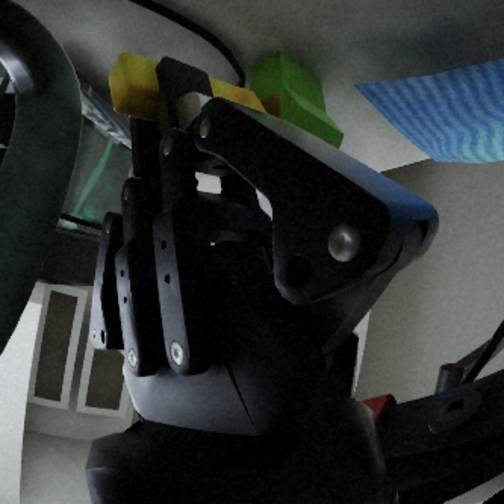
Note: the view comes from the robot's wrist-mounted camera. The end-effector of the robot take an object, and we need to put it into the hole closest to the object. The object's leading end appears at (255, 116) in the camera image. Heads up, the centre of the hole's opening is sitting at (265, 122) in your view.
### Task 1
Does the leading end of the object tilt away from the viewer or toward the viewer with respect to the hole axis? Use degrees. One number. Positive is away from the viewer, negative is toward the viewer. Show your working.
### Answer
If it were straight, the object would be seen about 51° from end-on
It's seen about 46° from end-on
Its tail end leans 51 - 46 = 5° toward the viewer, so its leading end points away from the viewer
Answer: 5
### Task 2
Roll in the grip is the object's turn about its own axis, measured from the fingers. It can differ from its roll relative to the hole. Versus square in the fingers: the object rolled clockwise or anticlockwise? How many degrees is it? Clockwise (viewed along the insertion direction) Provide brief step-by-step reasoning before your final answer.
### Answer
Across its leading end, its midline runs from (246, 126) to (264, 105)
Square in the fingers, that would run from (245, 125) to (264, 107)
So it's rolled about 8° anticlockwise
Answer: anticlockwise, 8 degrees
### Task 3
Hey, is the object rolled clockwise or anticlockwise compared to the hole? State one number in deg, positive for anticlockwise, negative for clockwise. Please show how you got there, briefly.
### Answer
Across its leading end, its midline runs from (246, 126) to (264, 105)
Matched to the hole, that would run from (244, 121) to (265, 110)
So it's rolled about 25° anticlockwise
Answer: 25
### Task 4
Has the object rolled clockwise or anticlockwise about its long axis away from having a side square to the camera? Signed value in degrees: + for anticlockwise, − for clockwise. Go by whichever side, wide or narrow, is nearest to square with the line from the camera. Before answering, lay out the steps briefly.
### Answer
Across its leading end, its midline runs from (246, 126) to (264, 105)
Square to the camera, that would run from (251, 130) to (258, 101)
So it's rolled about 35° clockwise
Answer: -35
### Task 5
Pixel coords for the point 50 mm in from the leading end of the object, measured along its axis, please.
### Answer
(169, 94)
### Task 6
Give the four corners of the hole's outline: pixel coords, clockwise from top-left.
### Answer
(253, 107), (278, 95), (279, 138), (252, 149)
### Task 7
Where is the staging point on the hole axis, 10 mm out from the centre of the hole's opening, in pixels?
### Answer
(252, 115)
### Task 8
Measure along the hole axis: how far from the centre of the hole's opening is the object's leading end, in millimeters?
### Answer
9.3 mm
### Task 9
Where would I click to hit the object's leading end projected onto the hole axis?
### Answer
(253, 115)
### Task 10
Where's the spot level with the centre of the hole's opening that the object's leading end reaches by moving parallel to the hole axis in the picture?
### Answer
(267, 122)
